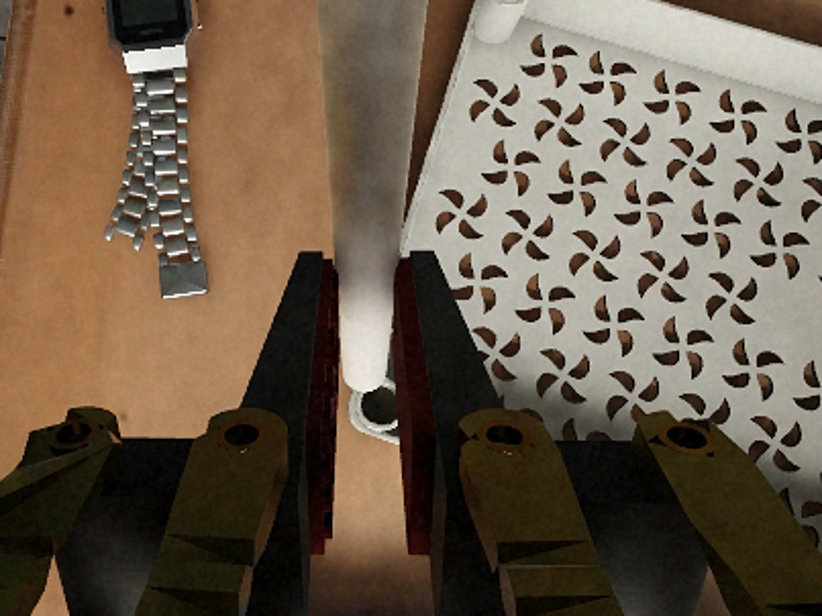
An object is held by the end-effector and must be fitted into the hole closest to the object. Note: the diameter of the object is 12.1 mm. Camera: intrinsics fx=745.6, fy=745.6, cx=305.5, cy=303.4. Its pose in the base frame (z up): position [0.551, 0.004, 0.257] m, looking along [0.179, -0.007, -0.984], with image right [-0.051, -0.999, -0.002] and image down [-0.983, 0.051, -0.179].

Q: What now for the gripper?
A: Tilt the object's tail end 4 degrees to the right and 12 degrees toward the bottom of the picture, pivoting on its leading end. Move the object 6.6 mm to the right and 8.1 mm toward the bottom of the picture. Then push it straight in.

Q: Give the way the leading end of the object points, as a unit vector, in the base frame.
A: [-0.21, -0.05, -0.98]

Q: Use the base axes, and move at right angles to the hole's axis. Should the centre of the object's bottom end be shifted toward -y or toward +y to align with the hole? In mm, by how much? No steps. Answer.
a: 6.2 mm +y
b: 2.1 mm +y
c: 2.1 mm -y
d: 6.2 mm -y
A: d

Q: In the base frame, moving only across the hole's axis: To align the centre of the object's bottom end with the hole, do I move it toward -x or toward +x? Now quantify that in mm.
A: 8.5 mm -x

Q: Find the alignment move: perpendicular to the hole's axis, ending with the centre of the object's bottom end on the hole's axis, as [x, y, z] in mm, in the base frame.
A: [-8.5, -6.2, 0.0]

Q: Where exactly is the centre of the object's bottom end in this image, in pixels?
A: [364, 371]

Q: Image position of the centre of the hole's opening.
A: [381, 404]

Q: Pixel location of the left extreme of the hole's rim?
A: [361, 404]

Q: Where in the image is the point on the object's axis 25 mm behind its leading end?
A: [364, 341]

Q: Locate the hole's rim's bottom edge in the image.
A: [381, 424]

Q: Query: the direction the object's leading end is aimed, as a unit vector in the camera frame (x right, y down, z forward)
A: [0.07, 0.38, 0.92]

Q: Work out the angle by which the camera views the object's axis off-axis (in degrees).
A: 17

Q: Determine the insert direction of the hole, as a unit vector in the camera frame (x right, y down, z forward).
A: [0.00, 0.18, 0.98]

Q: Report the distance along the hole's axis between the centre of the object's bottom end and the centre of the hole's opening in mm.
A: Hard to tell from nearly end-on: about 17 to 41 mm. A look from the side would help.

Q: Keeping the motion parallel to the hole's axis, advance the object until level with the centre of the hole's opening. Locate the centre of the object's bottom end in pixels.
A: [359, 377]

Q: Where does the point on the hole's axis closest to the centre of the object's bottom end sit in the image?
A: [388, 400]
